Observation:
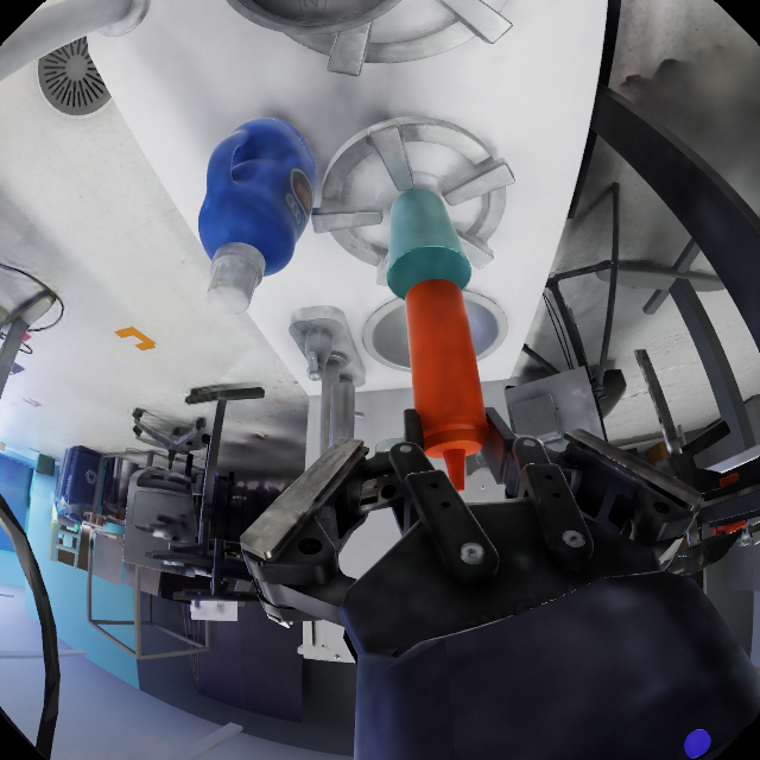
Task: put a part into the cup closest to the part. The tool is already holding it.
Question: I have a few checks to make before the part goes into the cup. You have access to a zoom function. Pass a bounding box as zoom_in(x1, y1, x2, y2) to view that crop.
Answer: zoom_in(200, 170, 580, 550)
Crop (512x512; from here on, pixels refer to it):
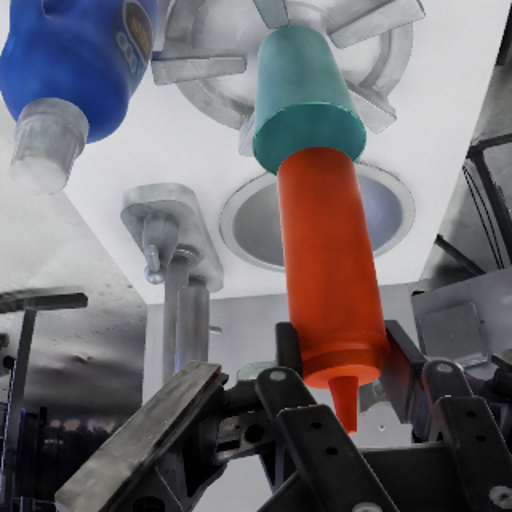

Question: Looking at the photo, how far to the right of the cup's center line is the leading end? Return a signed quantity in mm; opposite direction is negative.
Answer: 0.7

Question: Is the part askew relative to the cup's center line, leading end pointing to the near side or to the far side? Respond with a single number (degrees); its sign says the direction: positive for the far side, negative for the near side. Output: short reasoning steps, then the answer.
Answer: Leading end at (315, 173)
50 mm back along its center line: (330, 271)
If it were straight, that would be at (329, 273)
The difference has a component of 2.4 px to the near side
At about 1.21 px/mm, that's 2.4 / 1.21 = 2.0 mm
Its rear end leans asin(2.0 / 50) = 2° that way, so its leading end points to the far side
=> 2

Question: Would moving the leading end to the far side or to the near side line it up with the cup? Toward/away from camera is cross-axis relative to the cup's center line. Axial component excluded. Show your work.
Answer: Leading end at (315, 173), cup at (309, 144)
Gap along the axis ≈ 3.8 mm
Pushed straight in, it lands at (314, 167)
Its miss has a component of 22.7 px to the far side
Scale that way ≈ 1.53 px/mm
Offset = 22.7 / 1.53 = 14.8 mm
=> near side
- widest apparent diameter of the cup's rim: 110 px
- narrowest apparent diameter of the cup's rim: 75 px
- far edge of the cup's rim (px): (315, 178)
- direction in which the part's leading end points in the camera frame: [-0.02, -0.87, 0.49]
